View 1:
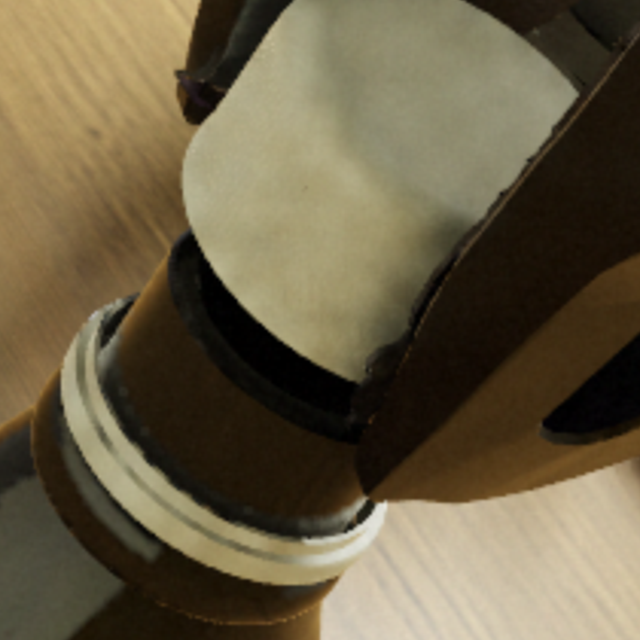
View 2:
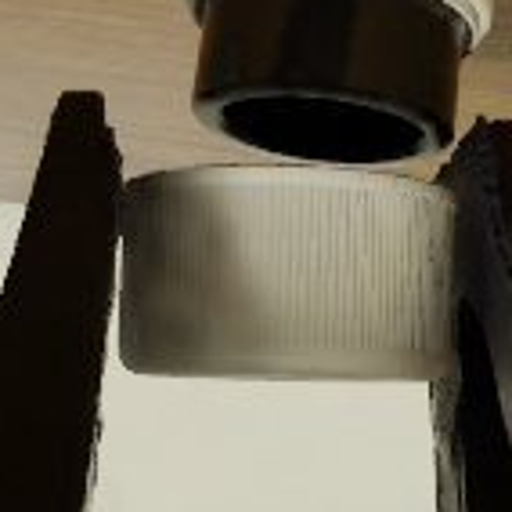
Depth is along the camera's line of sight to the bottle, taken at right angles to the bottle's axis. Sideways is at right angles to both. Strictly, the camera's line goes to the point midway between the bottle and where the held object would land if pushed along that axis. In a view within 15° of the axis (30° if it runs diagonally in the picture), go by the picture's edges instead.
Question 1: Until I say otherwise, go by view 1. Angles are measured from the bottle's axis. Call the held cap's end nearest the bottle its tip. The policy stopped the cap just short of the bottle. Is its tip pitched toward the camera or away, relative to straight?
Its tip is pitched away from the camera.
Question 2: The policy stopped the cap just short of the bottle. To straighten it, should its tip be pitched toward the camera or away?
Its tip should be pitched toward the camera.
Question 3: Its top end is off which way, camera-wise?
Toward the camera.
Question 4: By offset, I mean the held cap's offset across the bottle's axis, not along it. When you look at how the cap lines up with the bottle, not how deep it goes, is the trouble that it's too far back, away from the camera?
Yes
